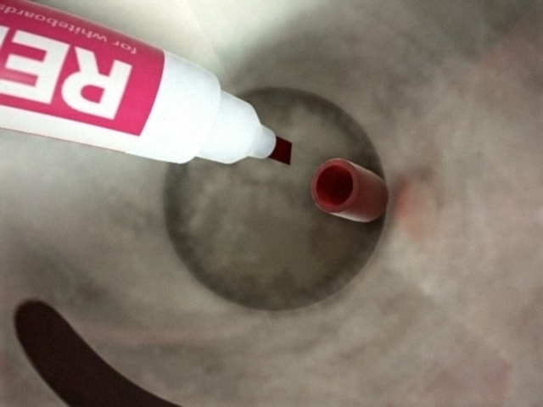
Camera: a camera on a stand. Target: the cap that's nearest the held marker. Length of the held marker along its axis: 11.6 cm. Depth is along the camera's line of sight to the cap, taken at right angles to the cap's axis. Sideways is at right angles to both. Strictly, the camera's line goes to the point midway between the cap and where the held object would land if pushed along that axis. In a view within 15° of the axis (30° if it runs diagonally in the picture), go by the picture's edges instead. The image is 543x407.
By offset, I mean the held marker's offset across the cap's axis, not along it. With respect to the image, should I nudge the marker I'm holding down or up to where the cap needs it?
down
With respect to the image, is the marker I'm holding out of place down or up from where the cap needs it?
up
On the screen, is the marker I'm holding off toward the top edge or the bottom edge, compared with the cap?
top
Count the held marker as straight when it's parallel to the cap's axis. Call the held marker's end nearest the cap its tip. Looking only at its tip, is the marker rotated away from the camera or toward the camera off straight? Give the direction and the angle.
Toward the camera, 2°
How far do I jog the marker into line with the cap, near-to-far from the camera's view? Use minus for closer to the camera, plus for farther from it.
+0.9 mm
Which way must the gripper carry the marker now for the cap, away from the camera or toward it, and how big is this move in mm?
Away from the camera, 0.9 mm.
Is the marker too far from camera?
No
